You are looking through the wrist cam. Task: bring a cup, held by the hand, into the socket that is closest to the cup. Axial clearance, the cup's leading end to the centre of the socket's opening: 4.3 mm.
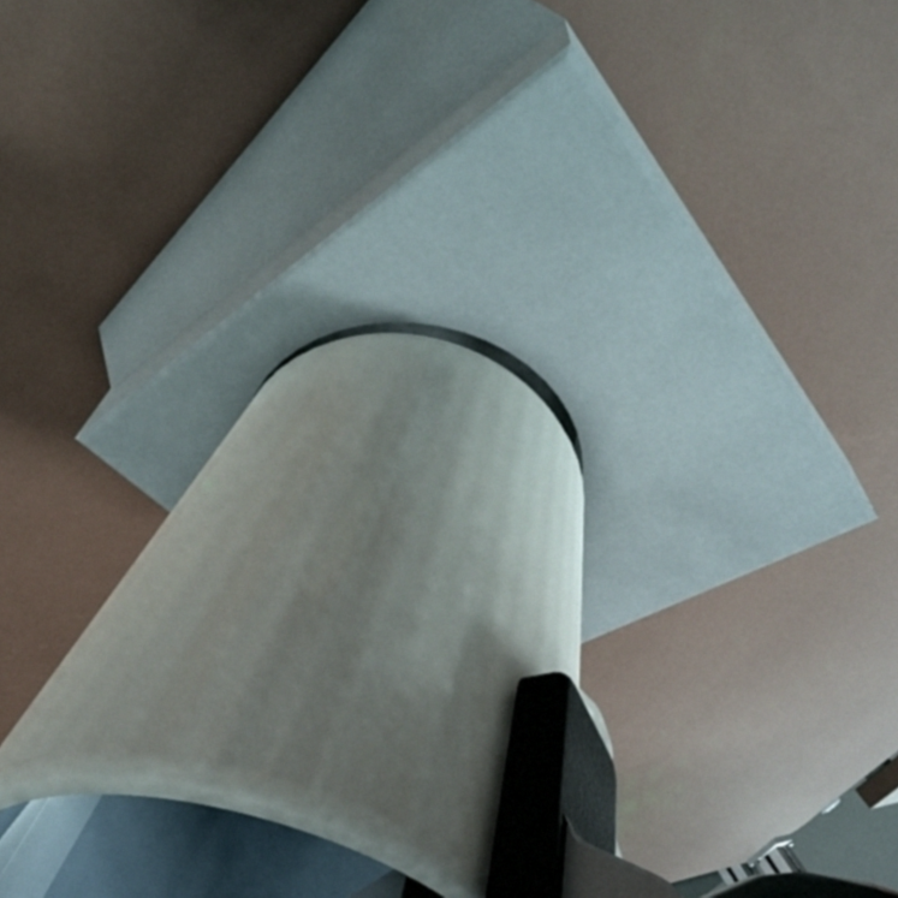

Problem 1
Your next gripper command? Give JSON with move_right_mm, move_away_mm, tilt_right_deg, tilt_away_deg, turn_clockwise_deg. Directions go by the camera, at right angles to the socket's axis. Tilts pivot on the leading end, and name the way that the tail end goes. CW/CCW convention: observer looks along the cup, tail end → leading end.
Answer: {"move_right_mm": -0.3, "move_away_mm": 1.0, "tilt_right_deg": 6, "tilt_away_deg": 2, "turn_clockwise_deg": 0}
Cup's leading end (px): (410, 481)
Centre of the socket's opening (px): (410, 472)
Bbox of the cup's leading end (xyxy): [249, 330, 580, 600]
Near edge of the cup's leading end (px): (435, 335)
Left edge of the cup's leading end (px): (249, 443)
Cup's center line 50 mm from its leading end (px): (353, 649)
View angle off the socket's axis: 40°
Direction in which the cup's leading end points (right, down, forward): [0.17, -0.56, 0.81]
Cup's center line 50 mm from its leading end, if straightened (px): (381, 659)
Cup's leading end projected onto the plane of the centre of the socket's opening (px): (412, 469)
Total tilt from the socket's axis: 6°
